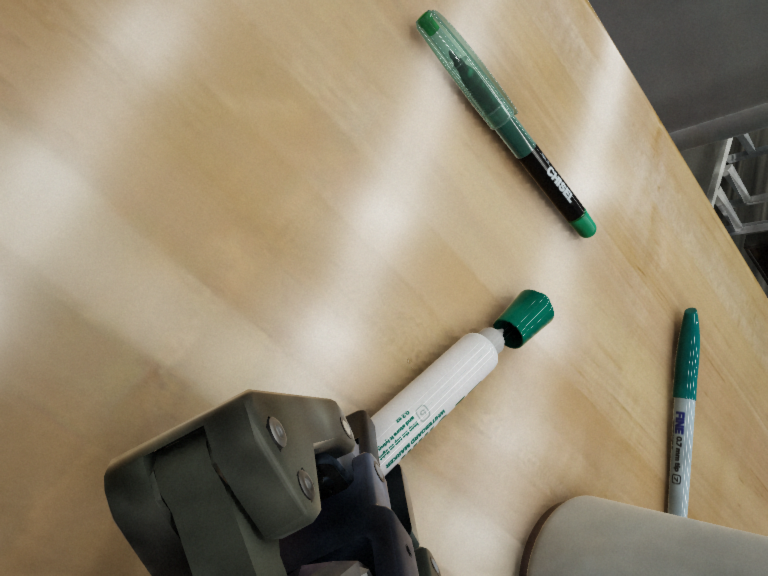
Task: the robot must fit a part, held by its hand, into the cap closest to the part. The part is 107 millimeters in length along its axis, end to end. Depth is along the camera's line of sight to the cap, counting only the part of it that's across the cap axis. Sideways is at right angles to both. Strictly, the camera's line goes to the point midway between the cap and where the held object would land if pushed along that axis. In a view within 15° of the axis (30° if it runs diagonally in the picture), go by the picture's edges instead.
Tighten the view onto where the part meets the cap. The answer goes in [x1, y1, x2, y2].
[420, 300, 540, 420]
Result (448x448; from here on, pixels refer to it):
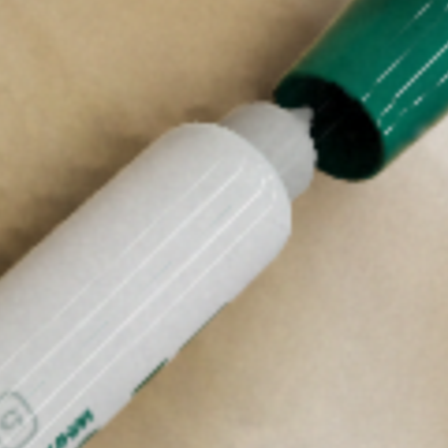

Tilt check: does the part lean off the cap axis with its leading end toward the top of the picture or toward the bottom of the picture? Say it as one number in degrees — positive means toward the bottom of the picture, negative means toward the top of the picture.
+1

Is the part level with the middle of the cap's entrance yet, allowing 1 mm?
yes

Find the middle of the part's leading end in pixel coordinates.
(309, 110)

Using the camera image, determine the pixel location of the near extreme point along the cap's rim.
(356, 100)

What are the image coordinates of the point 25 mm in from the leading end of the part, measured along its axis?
(175, 235)

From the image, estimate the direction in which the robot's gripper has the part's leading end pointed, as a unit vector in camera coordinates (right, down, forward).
[0.68, -0.49, 0.54]

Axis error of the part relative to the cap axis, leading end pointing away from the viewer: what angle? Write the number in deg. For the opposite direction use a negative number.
+1

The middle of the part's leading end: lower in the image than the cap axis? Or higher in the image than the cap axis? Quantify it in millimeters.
2.8 mm higher

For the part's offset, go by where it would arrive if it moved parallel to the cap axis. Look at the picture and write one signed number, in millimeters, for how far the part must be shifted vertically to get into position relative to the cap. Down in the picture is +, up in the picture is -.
+2.8 mm

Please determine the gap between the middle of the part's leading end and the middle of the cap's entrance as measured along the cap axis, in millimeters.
0.3

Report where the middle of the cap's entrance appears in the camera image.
(327, 128)

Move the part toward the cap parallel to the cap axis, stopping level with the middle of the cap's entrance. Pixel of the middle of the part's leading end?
(310, 109)

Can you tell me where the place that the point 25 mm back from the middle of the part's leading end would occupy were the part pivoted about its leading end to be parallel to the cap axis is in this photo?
(175, 240)
